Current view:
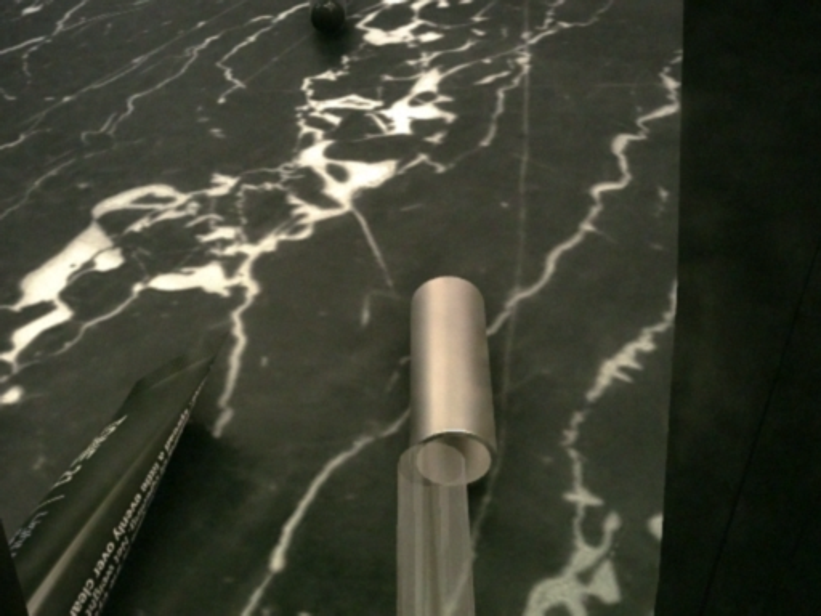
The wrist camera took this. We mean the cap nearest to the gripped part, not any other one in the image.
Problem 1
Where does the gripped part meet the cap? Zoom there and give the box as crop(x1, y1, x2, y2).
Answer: crop(330, 346, 600, 616)
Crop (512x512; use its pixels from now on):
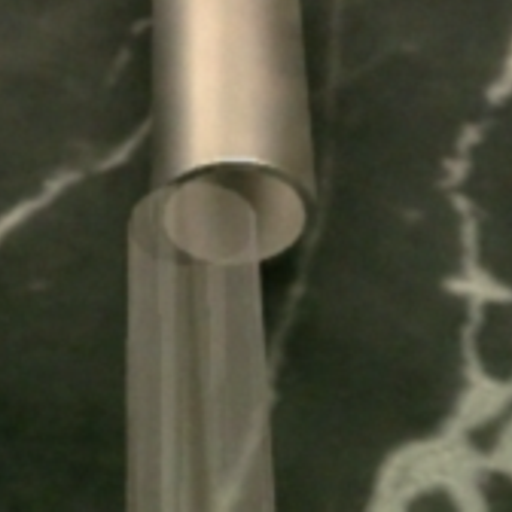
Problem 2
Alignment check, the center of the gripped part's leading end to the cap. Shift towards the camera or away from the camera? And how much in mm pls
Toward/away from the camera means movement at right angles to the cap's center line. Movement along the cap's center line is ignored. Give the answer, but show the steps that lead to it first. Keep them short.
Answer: Leading end at [192, 224], cap at [234, 218]
Gap along the axis ≈ 2.7 mm
Pushed straight in, it lands at [192, 199]
Its miss has a component of 19.7 px towards the camera
Scale that way ≈ 8.03 px/mm
Offset = 19.7 / 8.03 = 2.5 mm
So: 2.5 mm away
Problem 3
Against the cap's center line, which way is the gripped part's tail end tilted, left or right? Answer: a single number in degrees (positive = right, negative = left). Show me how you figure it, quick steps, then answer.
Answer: Leading end at [192, 224]
20 mm back along its center line: [198, 438]
If it were straight, that would be at [195, 434]
The difference has a component of 2.4 px right
At about 13.68 px/mm, that's 2.4 / 13.68 = 0.2 mm
Its tail end leans asin(0.2 / 20) = 1° that way, so its leading end points left
So: 1
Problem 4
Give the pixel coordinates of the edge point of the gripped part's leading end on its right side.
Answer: [257, 222]
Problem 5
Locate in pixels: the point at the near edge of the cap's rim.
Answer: [233, 169]
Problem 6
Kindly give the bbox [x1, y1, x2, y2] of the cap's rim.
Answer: [164, 170, 304, 263]
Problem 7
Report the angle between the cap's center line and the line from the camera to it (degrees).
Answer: 49
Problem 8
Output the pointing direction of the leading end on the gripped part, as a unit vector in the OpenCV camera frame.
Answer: [0.00, -0.66, 0.76]
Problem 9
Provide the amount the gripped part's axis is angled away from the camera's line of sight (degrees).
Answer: 50
